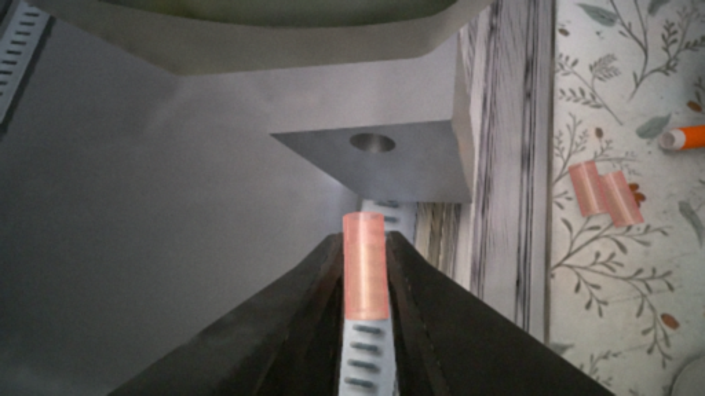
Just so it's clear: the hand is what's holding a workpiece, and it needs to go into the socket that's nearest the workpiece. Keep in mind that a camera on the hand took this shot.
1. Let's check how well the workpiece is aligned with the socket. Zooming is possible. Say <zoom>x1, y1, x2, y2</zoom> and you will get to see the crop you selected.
<zoom>220, 50, 520, 350</zoom>
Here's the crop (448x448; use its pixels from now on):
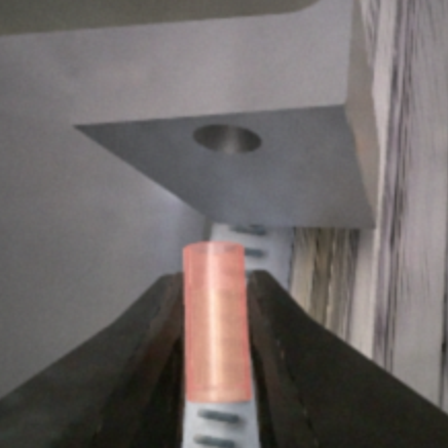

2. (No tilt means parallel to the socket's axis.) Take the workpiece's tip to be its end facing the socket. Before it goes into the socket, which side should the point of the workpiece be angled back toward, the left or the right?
It should be angled back toward the right.

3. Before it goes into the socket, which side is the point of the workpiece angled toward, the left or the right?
It's angled toward the left.
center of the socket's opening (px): (227, 139)
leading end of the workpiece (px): (213, 248)
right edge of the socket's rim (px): (261, 143)
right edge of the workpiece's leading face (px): (243, 247)
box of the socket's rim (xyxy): [192, 124, 261, 153]
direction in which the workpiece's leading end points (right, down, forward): [-0.02, -0.96, 0.28]
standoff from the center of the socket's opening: 30.1 mm
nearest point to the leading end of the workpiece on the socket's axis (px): (212, 249)
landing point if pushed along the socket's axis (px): (227, 136)
